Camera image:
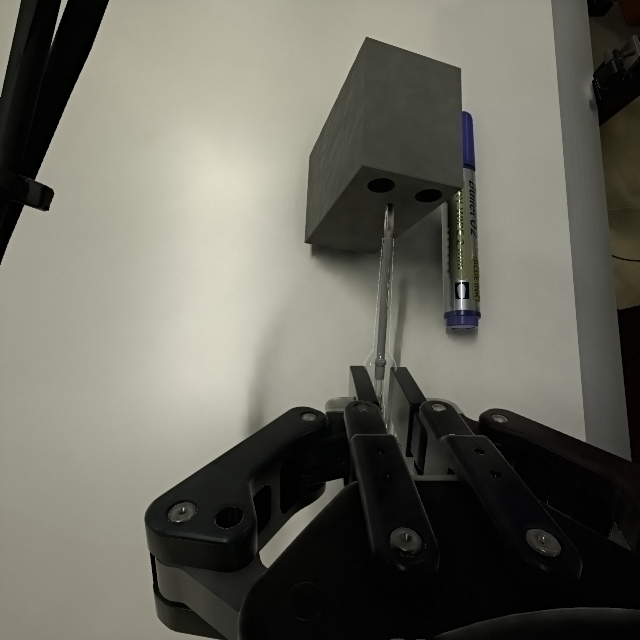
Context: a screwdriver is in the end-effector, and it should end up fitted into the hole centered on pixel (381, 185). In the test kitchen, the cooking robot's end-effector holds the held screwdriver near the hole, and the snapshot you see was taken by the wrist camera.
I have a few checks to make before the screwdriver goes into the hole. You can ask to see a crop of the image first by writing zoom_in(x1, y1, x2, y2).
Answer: zoom_in(330, 140, 470, 280)
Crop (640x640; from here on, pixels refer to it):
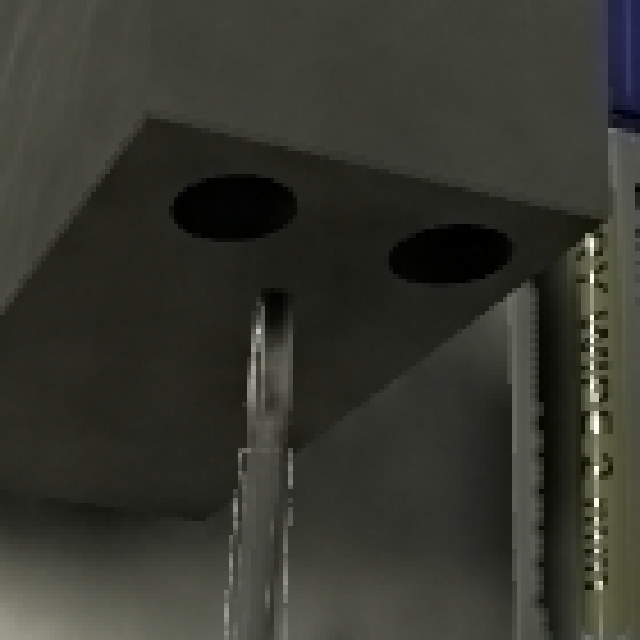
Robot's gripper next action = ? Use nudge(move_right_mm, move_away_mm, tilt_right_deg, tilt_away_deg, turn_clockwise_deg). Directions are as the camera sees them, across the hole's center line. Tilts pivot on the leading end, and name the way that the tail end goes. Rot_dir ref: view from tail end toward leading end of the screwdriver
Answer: nudge(-3.7, -6.7, 3, -20, 0)
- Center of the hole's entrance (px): (234, 209)
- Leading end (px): (275, 290)
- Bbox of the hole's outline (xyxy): [170, 174, 298, 241]
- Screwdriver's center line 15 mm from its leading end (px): (264, 464)
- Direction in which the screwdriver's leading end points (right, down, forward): [0.03, -0.98, -0.17]
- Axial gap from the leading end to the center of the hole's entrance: 4.1 mm
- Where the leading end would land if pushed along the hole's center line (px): (276, 247)
